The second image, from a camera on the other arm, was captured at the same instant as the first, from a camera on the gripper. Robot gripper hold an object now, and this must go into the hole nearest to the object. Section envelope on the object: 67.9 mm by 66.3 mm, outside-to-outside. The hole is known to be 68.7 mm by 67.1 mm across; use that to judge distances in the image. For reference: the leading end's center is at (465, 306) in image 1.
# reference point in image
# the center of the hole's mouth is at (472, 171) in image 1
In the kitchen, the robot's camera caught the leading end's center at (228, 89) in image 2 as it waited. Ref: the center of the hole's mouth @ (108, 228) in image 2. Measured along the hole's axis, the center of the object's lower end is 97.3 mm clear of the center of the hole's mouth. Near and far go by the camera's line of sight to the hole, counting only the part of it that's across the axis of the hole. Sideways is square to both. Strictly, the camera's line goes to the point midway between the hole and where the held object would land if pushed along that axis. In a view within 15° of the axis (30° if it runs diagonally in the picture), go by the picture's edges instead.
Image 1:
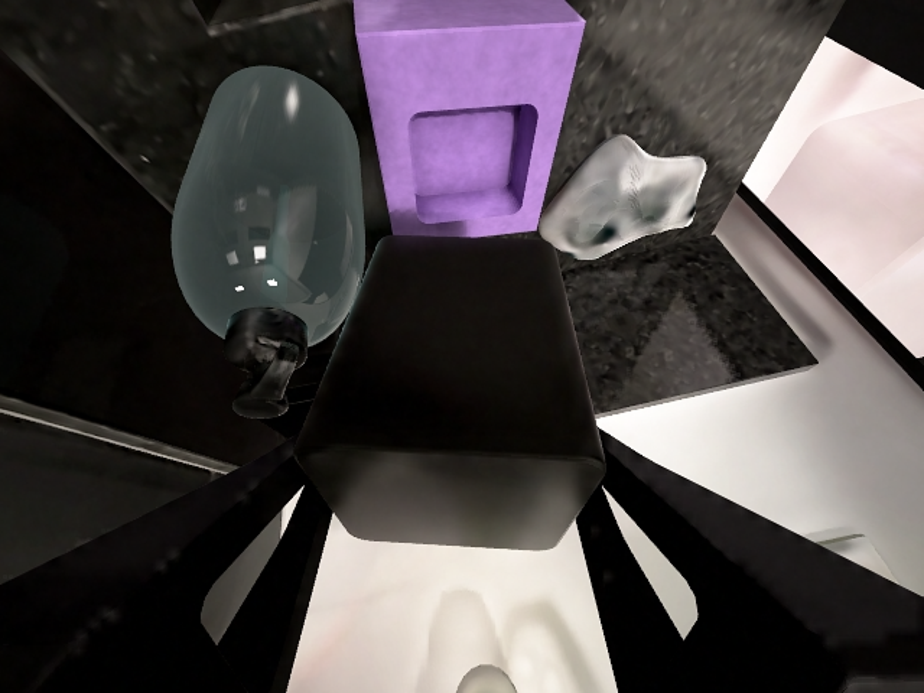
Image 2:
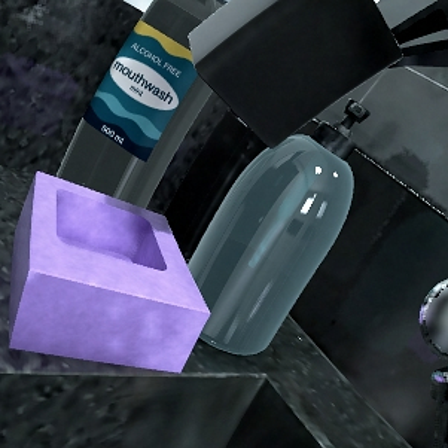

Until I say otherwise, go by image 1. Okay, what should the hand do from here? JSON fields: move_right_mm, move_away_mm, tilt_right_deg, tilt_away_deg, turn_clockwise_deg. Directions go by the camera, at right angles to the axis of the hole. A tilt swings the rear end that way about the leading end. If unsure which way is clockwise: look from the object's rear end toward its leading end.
{"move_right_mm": 21.8, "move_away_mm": 5.9, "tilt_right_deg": 10, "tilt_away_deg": 15, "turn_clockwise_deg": 0}
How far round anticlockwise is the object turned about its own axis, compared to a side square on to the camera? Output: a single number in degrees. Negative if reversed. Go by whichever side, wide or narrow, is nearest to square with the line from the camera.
2.7
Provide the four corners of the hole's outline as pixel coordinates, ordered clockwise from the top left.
(406, 112), (540, 103), (520, 213), (418, 224)
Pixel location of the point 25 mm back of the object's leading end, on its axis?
(462, 348)
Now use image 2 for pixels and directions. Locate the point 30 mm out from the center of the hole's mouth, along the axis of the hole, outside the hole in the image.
(131, 180)
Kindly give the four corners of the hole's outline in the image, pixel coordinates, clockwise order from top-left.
(56, 187), (148, 219), (169, 273), (56, 241)
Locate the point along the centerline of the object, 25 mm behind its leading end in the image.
(265, 60)
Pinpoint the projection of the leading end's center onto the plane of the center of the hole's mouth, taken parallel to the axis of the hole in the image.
(141, 238)
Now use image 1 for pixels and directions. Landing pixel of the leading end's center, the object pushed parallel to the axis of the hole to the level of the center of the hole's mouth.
(433, 174)
